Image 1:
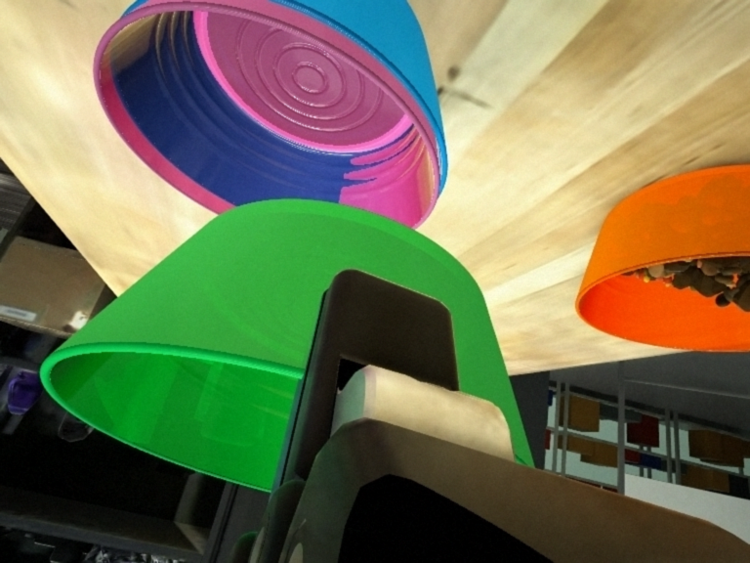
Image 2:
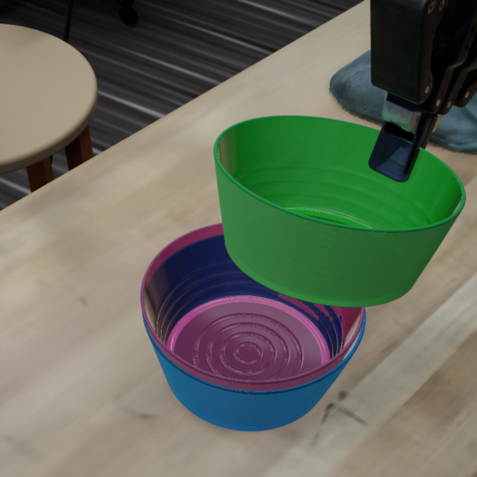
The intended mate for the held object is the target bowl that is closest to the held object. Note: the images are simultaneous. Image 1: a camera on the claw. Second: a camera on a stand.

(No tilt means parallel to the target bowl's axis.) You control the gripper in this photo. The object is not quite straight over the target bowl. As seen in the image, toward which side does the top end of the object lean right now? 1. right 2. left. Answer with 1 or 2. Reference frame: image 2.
1
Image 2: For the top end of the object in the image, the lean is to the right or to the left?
right
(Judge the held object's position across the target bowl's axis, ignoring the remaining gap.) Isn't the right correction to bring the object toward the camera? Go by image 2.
No
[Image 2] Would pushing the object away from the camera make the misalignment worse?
No
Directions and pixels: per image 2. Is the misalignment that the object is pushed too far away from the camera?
No
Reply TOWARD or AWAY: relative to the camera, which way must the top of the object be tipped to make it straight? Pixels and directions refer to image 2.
TOWARD
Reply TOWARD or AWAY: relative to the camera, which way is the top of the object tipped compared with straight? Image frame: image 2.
AWAY
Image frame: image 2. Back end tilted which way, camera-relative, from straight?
Away from the camera.
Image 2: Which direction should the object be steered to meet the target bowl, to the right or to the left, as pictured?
It should be steered to the left.
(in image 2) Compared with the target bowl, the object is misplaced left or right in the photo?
Right
